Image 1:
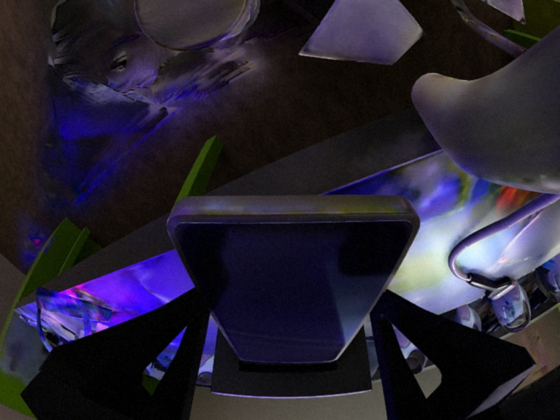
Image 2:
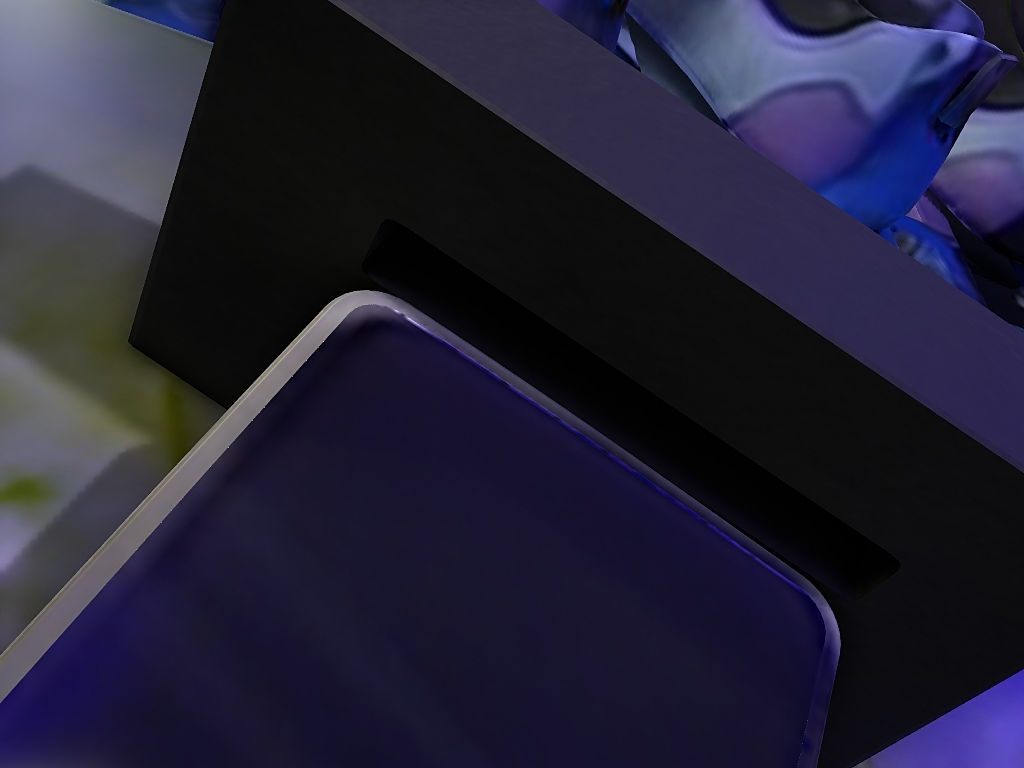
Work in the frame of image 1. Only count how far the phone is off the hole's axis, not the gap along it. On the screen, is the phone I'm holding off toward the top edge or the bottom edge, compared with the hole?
top
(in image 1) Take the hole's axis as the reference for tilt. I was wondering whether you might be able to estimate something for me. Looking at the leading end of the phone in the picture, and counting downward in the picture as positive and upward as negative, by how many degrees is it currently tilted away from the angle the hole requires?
+2.9°
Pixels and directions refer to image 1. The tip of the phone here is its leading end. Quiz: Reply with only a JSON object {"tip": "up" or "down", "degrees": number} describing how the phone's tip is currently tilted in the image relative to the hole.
{"tip": "down", "degrees": 2.9}
